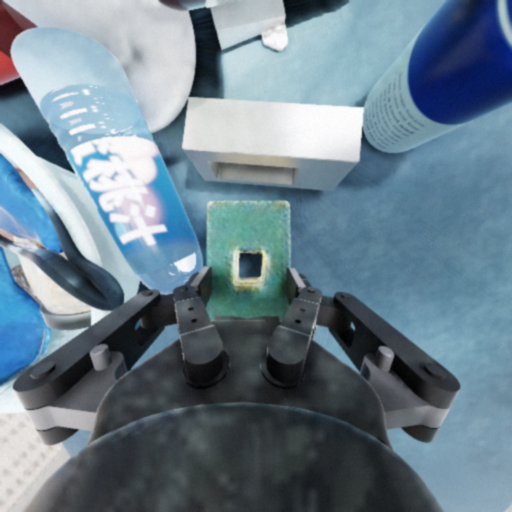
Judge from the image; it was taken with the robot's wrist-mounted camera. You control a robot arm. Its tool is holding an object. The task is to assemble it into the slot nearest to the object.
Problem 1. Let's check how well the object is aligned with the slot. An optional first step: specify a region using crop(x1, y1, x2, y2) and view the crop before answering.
crop(130, 140, 360, 370)
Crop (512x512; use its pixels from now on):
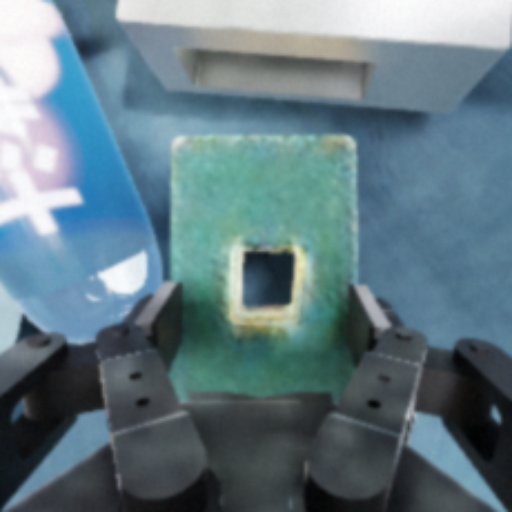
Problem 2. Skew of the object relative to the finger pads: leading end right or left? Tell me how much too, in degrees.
Left, 1 degree
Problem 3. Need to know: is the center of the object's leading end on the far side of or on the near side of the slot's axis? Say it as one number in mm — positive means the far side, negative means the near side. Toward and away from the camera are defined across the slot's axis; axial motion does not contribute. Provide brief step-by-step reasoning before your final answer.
Leading end at (265, 142), slot at (276, 75)
Gap along the axis ≈ 22.5 mm
Pushed straight in, it lands at (271, 88)
Its miss has a component of 12.8 px to the far side
Scale that way ≈ 1.24 px/mm
Offset = 12.8 / 1.24 = 10.3 mm
So: 10.3
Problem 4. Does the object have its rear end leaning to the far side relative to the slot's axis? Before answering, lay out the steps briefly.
If it were straight, the object would be seen about 71° from end-on
It's seen about 76° from end-on
Its rear end leans 76 - 71 = 5° to the far side, so its leading end points to the near side
So: Yes
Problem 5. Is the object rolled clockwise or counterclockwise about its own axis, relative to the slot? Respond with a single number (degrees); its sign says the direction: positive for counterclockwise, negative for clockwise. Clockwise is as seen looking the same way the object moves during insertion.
-3
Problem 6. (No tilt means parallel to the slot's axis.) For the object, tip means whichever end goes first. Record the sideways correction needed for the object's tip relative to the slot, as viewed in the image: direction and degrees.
Right, 6°
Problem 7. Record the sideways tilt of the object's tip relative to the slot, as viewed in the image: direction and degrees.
Left, 6°
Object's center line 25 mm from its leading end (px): (265, 204)
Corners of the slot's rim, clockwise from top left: (172, 47), (377, 63), (363, 100), (193, 86)
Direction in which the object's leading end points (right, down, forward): [0.00, -1.00, -0.04]
